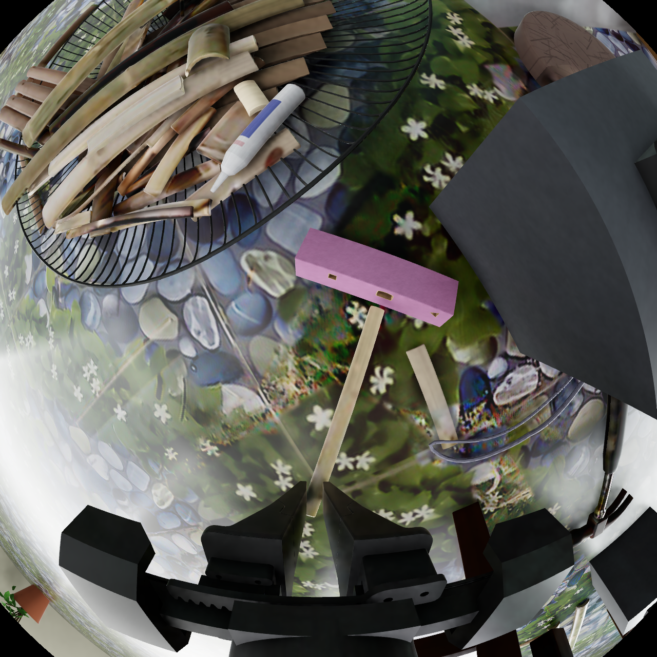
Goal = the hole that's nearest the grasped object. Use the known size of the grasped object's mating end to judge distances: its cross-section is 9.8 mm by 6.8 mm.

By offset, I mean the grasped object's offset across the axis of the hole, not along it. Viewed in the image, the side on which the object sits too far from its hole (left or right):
Left
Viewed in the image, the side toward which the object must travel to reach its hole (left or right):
Right
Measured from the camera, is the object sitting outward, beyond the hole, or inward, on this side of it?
Outward
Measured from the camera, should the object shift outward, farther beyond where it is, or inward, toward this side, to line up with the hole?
Inward
